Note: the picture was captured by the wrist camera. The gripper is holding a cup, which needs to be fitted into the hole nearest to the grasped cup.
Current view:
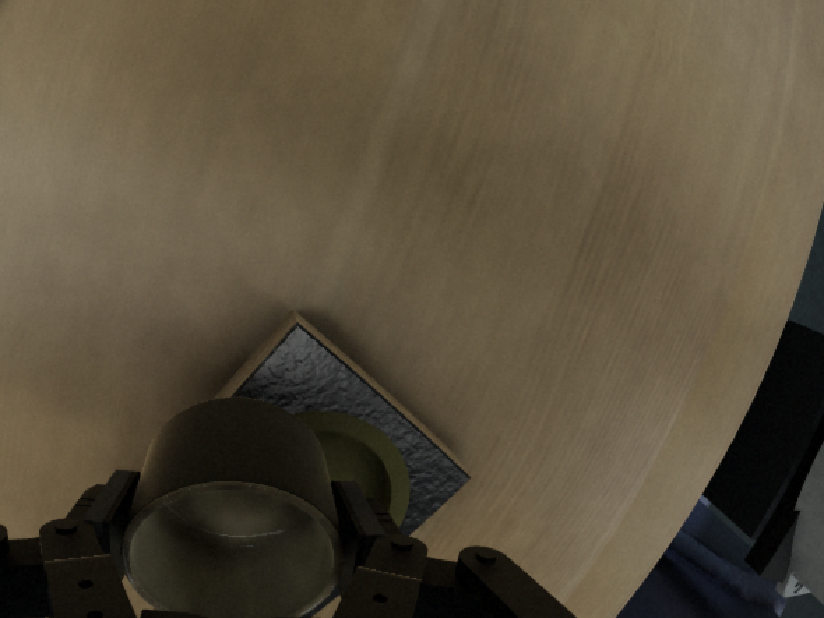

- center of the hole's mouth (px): [313, 503]
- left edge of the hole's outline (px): [232, 510]
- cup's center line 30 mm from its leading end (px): [232, 544]
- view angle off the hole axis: 33°
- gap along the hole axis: 2.02 cm
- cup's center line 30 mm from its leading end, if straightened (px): [233, 530]
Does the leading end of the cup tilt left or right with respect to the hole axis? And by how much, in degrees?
right, 1°
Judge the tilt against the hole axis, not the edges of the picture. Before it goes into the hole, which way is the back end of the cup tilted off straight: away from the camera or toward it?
The back end is tilted 9° away from the camera.
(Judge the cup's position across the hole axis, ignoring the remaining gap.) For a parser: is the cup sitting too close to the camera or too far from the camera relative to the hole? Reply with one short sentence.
It is too close to the camera.
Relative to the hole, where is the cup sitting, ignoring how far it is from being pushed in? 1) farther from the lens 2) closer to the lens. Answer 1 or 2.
2
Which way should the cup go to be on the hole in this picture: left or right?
right
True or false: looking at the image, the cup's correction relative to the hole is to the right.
True
